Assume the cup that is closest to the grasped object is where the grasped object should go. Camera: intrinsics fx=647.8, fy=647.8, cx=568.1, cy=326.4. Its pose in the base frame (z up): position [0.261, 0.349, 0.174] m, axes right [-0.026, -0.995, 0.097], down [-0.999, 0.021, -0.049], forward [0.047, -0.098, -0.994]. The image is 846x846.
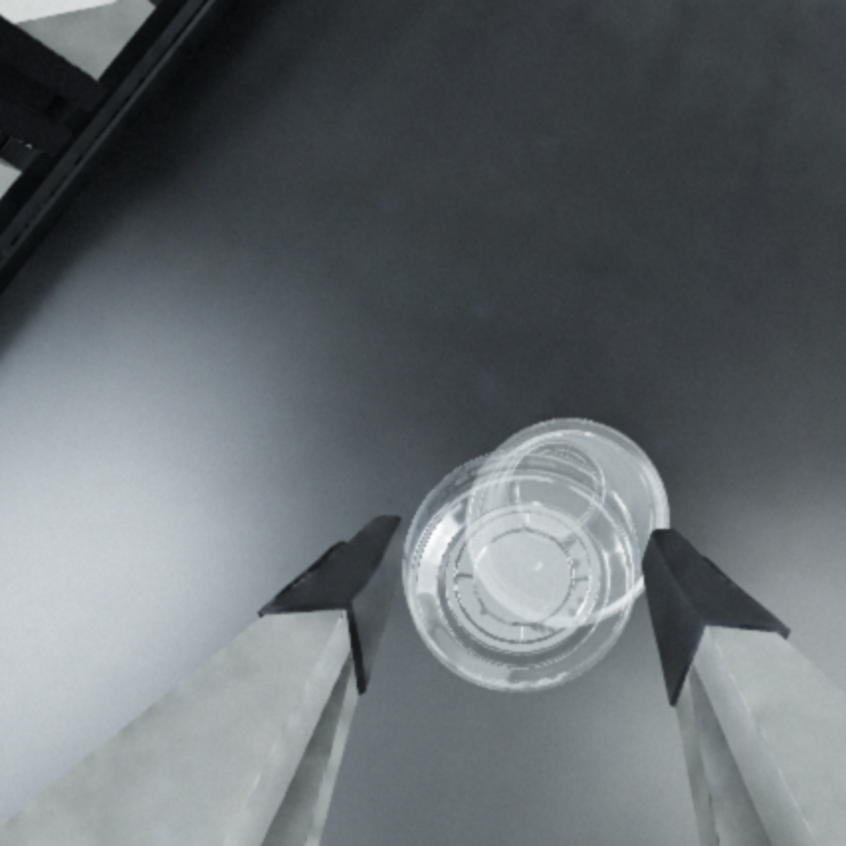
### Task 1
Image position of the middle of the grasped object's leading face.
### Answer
(522, 566)
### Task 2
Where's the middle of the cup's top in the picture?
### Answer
(569, 523)
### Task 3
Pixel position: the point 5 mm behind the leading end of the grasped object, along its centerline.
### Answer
(522, 578)
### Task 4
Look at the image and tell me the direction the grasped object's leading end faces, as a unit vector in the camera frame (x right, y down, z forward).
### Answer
[-0.07, -0.07, 0.99]
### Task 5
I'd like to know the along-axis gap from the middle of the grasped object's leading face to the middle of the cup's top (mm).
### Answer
6.8 mm
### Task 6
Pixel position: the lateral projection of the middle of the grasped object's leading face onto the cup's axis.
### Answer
(572, 531)
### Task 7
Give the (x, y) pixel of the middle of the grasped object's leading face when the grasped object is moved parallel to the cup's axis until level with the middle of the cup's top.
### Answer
(521, 556)
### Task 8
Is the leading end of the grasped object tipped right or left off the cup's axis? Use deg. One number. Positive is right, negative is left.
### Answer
3
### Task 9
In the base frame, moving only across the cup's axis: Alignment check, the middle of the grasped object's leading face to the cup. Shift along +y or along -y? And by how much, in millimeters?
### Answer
-y, 10.2 mm
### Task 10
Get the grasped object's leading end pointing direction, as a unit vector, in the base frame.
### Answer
[0.12, -0.02, -0.99]
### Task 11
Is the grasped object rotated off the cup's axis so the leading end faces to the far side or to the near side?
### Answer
Near side
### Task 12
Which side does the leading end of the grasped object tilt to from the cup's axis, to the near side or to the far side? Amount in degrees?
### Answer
Near side, 6 degrees
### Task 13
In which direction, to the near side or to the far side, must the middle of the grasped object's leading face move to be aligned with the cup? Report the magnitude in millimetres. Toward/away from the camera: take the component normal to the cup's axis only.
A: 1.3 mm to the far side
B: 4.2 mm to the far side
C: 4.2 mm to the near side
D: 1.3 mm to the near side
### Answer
C
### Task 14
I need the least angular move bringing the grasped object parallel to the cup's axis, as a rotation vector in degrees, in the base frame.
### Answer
[1, 7, 0]
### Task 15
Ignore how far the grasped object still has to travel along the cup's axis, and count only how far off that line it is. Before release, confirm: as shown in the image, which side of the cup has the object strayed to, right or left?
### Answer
Left
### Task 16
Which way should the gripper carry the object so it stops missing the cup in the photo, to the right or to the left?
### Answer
It should carry it to the right.
